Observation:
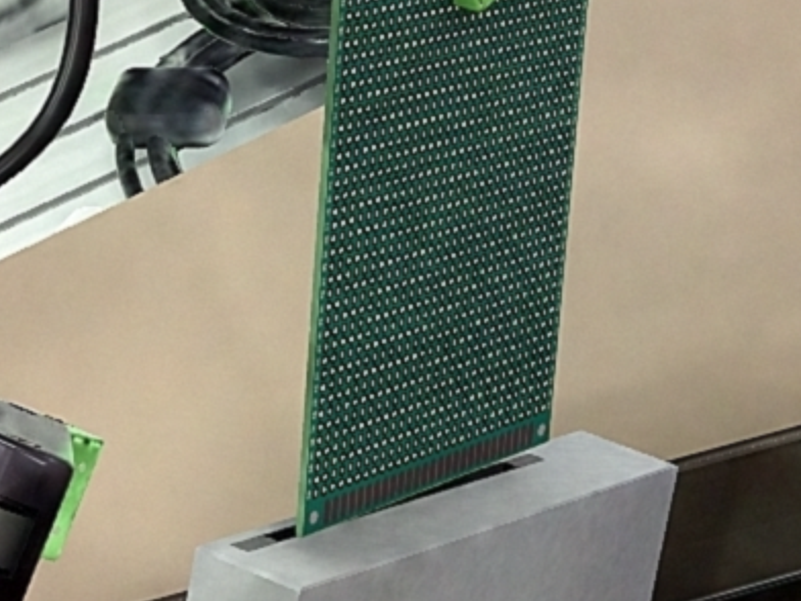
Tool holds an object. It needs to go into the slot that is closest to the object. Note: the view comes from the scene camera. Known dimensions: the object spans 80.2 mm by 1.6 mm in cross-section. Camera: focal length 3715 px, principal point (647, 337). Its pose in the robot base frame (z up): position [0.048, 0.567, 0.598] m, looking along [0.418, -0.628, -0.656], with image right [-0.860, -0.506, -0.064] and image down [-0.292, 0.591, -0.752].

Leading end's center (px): (427, 487)
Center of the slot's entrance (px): (397, 499)
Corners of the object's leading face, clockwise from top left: (295, 536), (542, 440), (549, 441), (301, 538)
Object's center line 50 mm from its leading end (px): (447, 235)
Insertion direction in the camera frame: [-0.19, 0.94, 0.27]
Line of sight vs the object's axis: 71°
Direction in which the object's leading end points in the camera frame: [-0.09, 0.95, 0.29]
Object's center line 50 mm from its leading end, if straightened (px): (474, 238)
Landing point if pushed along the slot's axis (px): (423, 511)

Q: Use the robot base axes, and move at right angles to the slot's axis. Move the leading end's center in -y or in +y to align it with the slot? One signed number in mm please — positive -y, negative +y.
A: 0.9

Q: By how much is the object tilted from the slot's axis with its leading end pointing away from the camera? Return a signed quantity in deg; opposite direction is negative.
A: 1

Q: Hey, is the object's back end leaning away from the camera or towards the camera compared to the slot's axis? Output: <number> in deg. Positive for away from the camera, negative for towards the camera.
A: -1

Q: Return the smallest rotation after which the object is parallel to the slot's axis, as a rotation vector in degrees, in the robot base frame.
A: [4, -4, -2]

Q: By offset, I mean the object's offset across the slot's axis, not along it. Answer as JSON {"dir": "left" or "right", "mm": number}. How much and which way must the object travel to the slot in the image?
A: {"dir": "left", "mm": 5.3}

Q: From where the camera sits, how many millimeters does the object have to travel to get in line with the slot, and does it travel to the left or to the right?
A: 5.3 mm, to the left

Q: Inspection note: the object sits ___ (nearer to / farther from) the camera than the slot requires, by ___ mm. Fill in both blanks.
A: Nearer to, 4.1 mm

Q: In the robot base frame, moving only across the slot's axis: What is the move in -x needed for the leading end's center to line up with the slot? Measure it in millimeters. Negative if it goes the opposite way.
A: -6.6

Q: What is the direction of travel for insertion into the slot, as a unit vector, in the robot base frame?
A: [0.00, 0.49, -0.87]

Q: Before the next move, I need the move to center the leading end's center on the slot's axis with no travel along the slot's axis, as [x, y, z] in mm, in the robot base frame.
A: [6.6, -0.9, -0.5]

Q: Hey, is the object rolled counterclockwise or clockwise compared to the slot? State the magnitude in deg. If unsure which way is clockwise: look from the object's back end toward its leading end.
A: Clockwise, 2°

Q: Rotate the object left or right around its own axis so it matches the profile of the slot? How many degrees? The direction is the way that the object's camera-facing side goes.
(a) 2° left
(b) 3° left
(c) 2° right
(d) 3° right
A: c
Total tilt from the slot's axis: 6°
